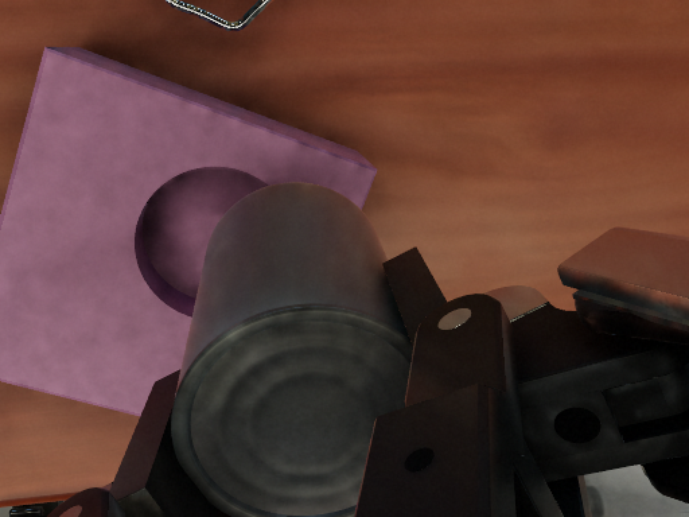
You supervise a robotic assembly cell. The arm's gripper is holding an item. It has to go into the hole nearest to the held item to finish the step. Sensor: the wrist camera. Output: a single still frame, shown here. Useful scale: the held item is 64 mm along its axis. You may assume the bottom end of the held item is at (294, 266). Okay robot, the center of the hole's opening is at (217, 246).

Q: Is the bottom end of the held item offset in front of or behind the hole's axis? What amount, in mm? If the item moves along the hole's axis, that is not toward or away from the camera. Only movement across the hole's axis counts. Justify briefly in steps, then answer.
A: Leading end at (294, 266), hole at (217, 246)
Gap along the axis ≈ 24.6 mm
Pushed straight in, it lands at (288, 239)
Its miss has a component of 3.2 px toward the viewer
Scale that way ≈ 3.5 px/mm
Offset = 3.2 / 3.5 = 0.9 mm
Answer: in front, 0.9 mm

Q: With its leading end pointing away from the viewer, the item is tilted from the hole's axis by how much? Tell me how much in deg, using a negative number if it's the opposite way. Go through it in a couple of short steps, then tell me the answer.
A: Leading end at (294, 266)
50 mm back along its center line: (305, 381)
If it were straight, that would be at (316, 354)
The difference has a component of 26.7 px away from the viewer
At about 5.21 px/mm, that's 26.7 / 5.21 = 5.1 mm
Its tail end leans asin(5.1 / 50) = 6° that way, so its leading end points toward the viewer
Answer: -6

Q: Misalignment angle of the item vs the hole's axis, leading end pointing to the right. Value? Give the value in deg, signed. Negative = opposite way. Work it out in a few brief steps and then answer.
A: Leading end at (294, 266)
50 mm back along its center line: (305, 381)
If it were straight, that would be at (316, 354)
The difference has a component of 11.5 px to the left
At about 5.74 px/mm, that's 11.5 / 5.74 = 2.0 mm
Its tail end leans asin(2.0 / 50) = 2° that way, so its leading end points to the right
Answer: 2
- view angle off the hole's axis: 16 degrees
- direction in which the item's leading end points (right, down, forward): [-0.11, -0.39, 0.91]
